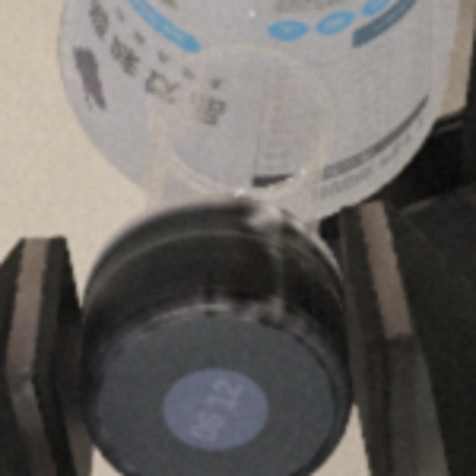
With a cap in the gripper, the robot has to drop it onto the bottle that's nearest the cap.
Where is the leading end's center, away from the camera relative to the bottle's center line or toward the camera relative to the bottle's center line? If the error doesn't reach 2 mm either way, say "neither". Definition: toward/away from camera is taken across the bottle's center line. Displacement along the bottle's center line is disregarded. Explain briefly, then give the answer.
Leading end at (213,303), bottle at (231,200)
Gap along the axis ≈ 27.3 mm
Pushed straight on, it lands at (233,169)
Its miss has a component of 31.1 px toward the camera
Scale that way ≈ 5.68 px/mm
Offset = 31.1 / 5.68 = 5.5 mm
=> toward

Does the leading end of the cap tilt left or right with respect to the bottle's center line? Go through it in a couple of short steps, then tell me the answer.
Leading end at (213,303)
20 mm back along its center line: (216,409)
If it were straight, that would be at (194,425)
The difference has a component of 18.8 px right
At about 9.12 px/mm, that's 18.8 / 9.12 = 2.1 mm
Its back end leans asin(2.1 / 20) = 6° that way, so its leading end points left
=> left

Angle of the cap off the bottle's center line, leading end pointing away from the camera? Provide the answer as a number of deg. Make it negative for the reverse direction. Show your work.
If it were straight, the cap would be seen about 43° from end-on
It's seen about 35° from end-on
Its back end leans 43 - 35 = 8° toward the camera, so its leading end points away from the camera
=> 8
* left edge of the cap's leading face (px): (83,291)
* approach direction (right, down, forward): [0.16, -0.62, 0.76]
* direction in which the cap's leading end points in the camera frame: [0.05, -0.53, 0.85]
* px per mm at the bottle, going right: 7.1
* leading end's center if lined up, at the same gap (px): (211,335)
